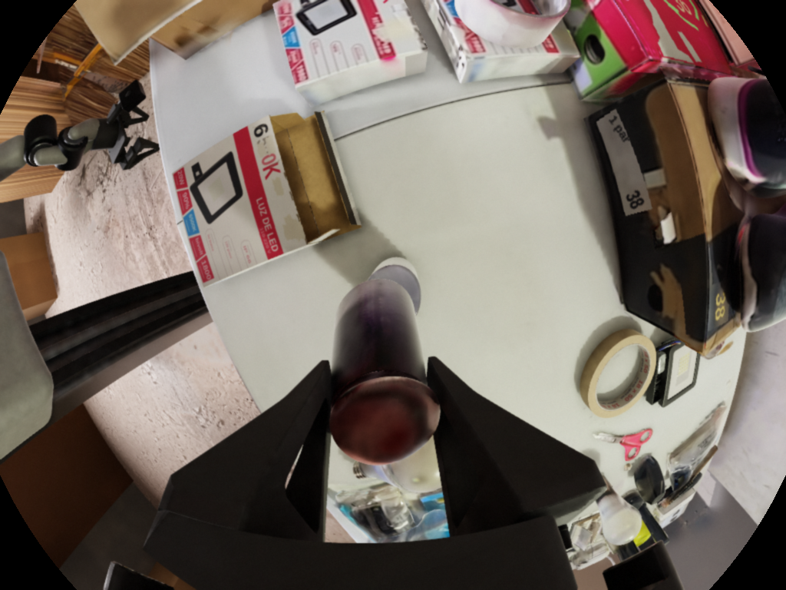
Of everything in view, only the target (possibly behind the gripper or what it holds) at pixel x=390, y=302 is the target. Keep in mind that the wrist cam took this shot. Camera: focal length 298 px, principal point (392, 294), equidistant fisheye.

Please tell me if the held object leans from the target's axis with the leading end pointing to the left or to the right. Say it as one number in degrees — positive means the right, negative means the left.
-11
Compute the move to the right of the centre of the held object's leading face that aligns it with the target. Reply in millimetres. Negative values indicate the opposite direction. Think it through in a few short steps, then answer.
Leading end at (374, 322), target at (390, 302)
Gap along the axis ≈ 42.6 mm
Pushed straight on, it lands at (380, 301)
Its miss has a component of 9.2 px to the left
Scale that way ≈ 1.55 px/mm
Offset = 9.2 / 1.55 = 5.9 mm
So: 5.9
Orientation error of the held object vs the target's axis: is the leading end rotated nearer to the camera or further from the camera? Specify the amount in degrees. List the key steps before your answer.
Leading end at (374, 322)
50 mm back along its center line: (378, 395)
If it were straight, that would be at (359, 367)
The difference has a component of 24.8 px further from the camera
At about 2.34 px/mm, that's 24.8 / 2.34 = 10.6 mm
Its back end leans asin(10.6 / 50) = 12° that way, so its leading end points nearer to the camera
So: 12° nearer
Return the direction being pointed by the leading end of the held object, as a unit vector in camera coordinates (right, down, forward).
[-0.08, -0.47, 0.88]
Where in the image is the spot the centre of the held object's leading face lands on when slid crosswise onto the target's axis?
(385, 323)
